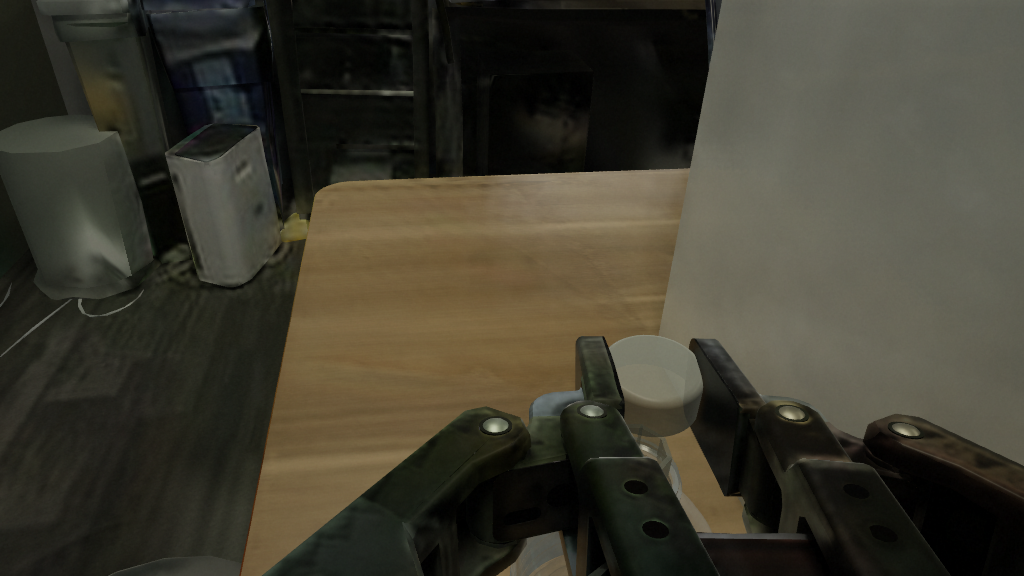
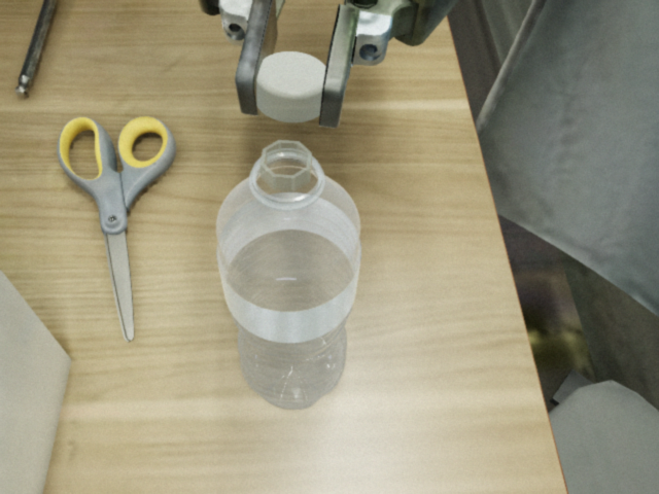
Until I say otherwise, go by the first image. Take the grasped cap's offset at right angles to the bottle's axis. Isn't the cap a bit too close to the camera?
Yes
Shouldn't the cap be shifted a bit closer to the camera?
No
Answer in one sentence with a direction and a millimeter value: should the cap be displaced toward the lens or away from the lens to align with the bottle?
It should be displaced 6 mm away from the lens.
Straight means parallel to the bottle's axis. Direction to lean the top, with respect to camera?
Away from the camera.
